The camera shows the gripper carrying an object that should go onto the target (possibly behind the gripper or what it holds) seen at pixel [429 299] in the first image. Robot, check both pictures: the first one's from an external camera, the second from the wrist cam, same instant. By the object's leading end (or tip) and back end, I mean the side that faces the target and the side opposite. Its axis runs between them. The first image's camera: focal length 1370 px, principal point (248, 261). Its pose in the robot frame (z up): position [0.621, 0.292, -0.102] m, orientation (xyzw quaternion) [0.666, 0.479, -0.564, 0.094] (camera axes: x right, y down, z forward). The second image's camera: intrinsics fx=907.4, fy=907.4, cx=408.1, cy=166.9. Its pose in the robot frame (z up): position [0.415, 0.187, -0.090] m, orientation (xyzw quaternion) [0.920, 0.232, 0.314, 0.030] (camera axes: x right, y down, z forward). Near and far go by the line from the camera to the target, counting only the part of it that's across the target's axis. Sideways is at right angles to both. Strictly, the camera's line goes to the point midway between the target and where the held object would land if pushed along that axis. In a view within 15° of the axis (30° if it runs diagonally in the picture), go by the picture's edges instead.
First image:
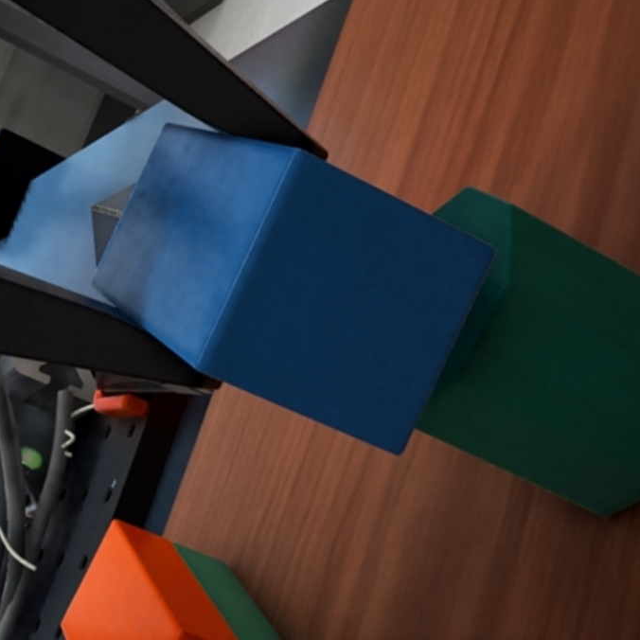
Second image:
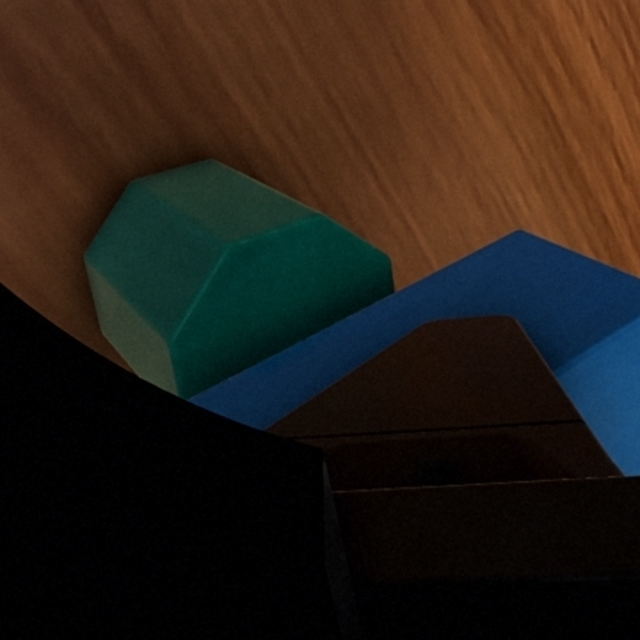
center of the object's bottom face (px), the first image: (357, 310)
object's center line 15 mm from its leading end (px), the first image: (267, 268)
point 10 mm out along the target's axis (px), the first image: (374, 271)
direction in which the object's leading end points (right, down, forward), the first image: [0.85, 0.40, 0.35]
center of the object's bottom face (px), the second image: (370, 400)
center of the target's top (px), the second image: (296, 343)
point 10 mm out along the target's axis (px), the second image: (331, 370)
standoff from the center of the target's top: 11.5 mm
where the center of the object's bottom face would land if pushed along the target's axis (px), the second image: (328, 368)
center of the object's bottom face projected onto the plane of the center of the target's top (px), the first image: (422, 342)

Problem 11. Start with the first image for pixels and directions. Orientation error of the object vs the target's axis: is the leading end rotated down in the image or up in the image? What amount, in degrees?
1° up

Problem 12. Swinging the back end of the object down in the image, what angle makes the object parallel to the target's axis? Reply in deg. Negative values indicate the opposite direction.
-1

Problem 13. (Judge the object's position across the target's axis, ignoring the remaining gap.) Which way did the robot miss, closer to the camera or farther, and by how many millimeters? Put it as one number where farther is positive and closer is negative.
-3.9 mm

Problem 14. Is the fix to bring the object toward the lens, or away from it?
Away from the lens, 3.9 mm.

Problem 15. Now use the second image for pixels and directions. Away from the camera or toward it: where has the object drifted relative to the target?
Away from it

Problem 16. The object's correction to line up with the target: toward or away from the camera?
Toward
